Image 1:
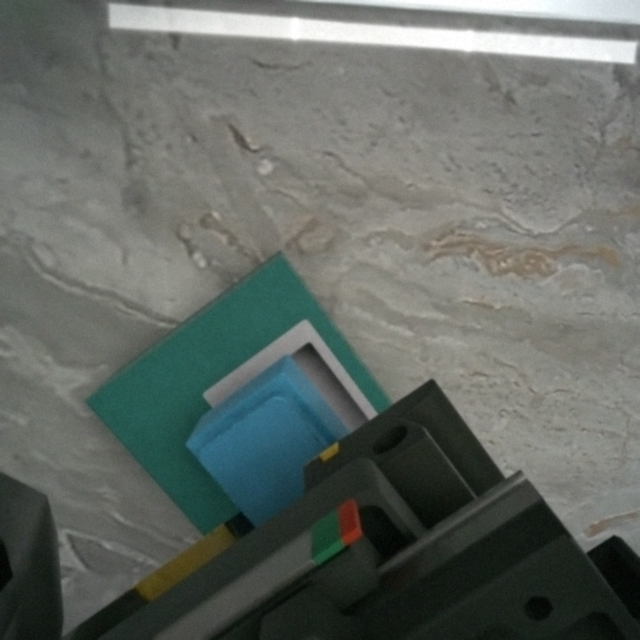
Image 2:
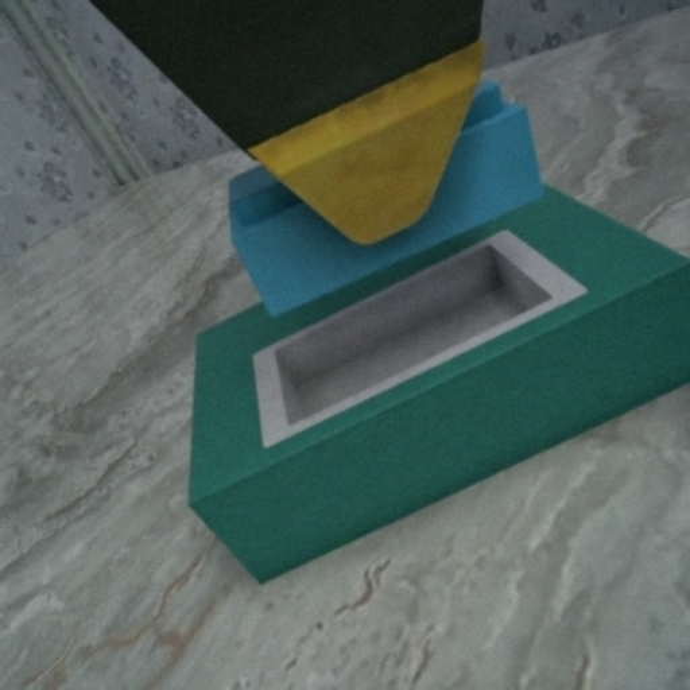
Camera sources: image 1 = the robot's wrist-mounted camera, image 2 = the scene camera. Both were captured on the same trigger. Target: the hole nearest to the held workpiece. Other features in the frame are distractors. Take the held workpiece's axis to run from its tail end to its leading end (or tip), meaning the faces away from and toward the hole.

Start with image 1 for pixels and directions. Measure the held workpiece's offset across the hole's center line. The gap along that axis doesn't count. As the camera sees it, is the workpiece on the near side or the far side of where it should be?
the near side

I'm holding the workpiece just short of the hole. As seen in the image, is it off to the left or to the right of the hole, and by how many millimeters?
To the left, 5.7 mm

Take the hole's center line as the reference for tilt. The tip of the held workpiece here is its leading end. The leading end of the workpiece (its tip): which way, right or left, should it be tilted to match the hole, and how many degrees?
Left, 4.4°

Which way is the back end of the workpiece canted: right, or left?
It's canted left.

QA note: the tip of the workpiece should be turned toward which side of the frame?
Left
